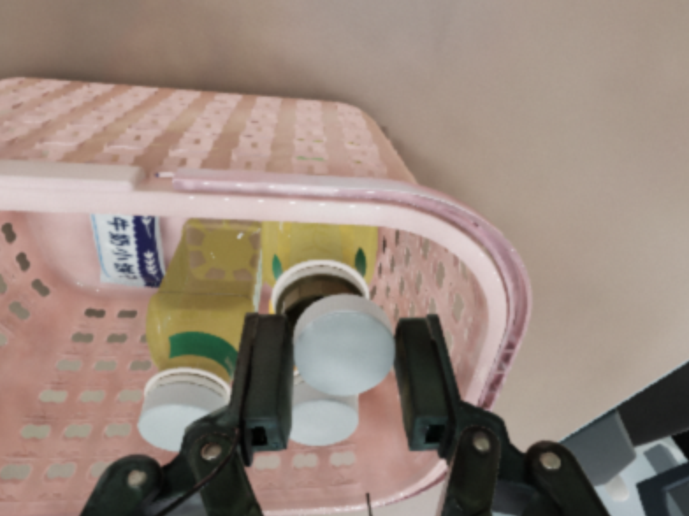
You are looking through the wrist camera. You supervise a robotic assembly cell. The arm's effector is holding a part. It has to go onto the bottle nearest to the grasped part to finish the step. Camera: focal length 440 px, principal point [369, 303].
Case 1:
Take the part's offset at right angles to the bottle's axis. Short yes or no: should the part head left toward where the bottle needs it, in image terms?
Yes
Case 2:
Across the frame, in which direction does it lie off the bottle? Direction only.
right
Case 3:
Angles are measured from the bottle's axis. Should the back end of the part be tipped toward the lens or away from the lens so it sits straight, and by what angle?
Away from the lens, 13°
